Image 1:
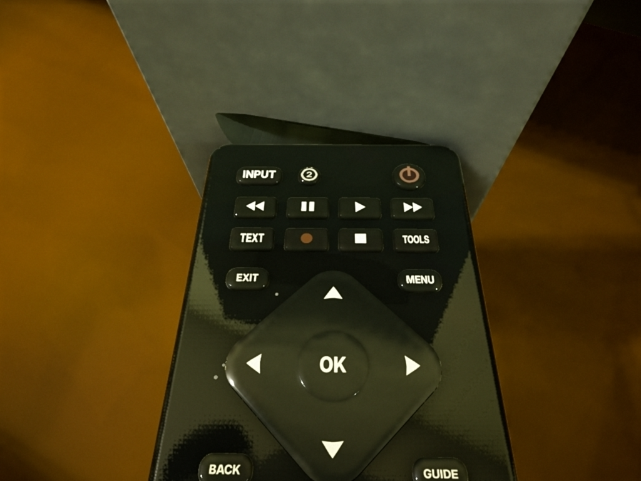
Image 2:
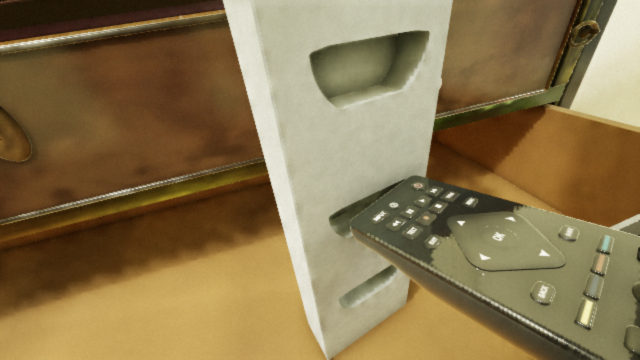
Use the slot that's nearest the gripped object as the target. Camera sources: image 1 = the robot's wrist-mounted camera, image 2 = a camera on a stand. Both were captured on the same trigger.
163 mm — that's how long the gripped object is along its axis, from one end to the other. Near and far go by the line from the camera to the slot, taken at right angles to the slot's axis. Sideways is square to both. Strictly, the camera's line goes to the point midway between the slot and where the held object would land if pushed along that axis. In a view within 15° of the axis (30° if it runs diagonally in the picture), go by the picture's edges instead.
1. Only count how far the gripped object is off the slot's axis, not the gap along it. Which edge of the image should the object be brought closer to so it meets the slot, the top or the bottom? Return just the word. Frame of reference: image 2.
bottom
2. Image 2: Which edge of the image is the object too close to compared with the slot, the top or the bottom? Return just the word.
top
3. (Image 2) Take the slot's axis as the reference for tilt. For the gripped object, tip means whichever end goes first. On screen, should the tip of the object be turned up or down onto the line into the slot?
up
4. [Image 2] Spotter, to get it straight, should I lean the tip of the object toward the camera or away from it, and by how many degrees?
Away from the camera, 2°
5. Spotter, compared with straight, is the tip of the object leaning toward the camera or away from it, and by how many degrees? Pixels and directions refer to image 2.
Toward the camera, 2°
